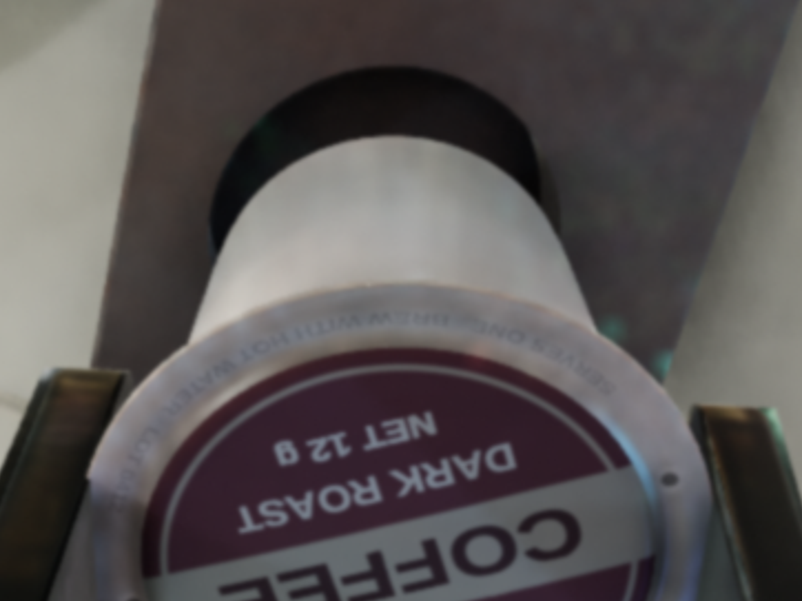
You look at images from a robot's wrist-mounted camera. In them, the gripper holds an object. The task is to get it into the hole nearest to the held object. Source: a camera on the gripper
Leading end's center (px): (392, 292)
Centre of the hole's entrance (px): (387, 238)
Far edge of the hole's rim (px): (430, 386)
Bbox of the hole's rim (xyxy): [208, 65, 560, 394]
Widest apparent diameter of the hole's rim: 354 px
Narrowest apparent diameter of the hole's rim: 324 px
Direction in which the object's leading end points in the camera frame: [-0.04, -0.48, 0.87]
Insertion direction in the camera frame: [-0.15, -0.43, 0.89]
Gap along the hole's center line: 9 mm
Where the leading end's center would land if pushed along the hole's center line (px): (383, 260)
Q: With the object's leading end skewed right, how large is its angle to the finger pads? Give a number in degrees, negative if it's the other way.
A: -2.0
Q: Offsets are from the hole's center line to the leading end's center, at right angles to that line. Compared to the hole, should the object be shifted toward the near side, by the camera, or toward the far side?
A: Toward the near side, 2 mm.
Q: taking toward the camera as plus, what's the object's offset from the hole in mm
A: -2 mm
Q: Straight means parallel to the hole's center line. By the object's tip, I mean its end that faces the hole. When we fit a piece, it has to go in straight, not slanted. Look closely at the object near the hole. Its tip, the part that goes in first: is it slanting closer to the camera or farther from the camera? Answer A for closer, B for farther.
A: A
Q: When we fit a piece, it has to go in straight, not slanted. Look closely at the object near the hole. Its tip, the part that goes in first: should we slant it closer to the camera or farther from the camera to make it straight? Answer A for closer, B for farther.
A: B
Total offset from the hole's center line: 3 mm
